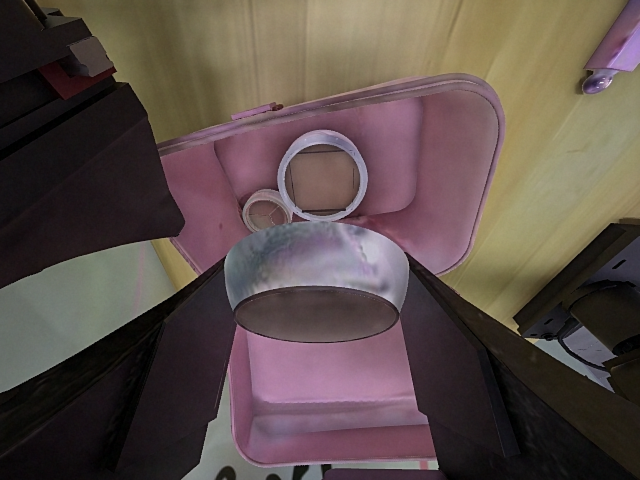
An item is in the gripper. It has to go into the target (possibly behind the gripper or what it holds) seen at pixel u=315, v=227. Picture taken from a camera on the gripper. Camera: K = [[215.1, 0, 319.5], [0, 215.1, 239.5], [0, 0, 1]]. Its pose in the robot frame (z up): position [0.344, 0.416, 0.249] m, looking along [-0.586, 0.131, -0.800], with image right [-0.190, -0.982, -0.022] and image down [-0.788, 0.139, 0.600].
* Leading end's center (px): (316, 281)
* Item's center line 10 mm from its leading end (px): (316, 303)
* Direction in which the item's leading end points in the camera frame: [0.01, -0.79, 0.62]
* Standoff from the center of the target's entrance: 43.2 mm
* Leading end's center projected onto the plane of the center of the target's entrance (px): (319, 226)
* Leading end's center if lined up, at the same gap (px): (312, 283)
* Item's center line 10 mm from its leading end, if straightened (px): (316, 300)

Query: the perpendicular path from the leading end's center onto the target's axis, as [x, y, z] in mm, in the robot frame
[-0.7, 2.1, 0.0]

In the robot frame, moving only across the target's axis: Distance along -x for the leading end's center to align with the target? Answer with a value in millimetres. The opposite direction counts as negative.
0.7

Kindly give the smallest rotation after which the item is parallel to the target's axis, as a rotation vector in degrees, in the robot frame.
[2, 15, 0]

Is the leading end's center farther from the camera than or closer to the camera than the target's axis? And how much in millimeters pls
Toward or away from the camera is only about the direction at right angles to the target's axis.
1.2 mm closer

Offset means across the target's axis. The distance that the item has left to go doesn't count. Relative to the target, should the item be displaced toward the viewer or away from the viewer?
Away from the viewer

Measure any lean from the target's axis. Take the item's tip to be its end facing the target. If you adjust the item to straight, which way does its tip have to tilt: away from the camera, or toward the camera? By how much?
Away from the camera, 15 degrees

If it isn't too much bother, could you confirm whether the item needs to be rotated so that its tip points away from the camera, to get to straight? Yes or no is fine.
Yes

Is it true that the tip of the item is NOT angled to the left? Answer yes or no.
no

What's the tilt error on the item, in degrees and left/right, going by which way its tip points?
2° left

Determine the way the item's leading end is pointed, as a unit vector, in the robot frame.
[0.26, -0.03, -0.97]
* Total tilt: 15 degrees
